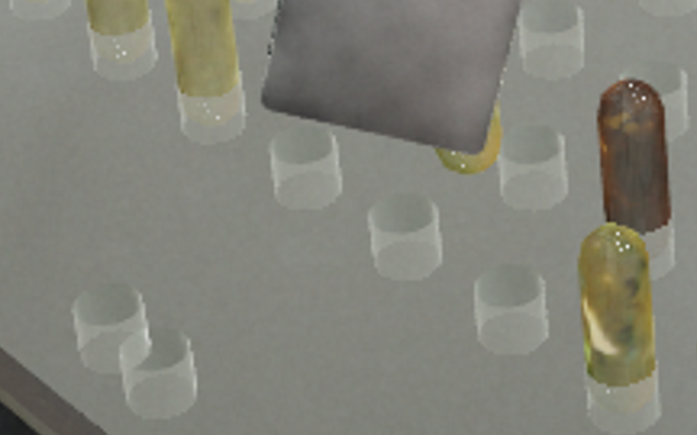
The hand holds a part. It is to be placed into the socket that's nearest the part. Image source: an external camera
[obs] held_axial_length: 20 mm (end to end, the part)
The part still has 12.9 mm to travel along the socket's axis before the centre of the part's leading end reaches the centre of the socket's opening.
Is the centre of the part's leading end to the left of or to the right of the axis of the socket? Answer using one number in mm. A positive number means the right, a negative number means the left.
-2.3

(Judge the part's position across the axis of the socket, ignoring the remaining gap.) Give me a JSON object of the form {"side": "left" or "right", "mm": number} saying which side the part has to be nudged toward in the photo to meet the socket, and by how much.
{"side": "right", "mm": 2.3}

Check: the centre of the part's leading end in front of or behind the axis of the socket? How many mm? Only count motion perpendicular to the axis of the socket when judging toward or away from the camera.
0.6 mm behind
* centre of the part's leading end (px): [471, 168]
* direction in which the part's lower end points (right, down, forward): [0.11, 0.83, 0.54]
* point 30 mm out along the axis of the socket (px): [483, 9]
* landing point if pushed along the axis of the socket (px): [482, 284]
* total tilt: 1.6 degrees
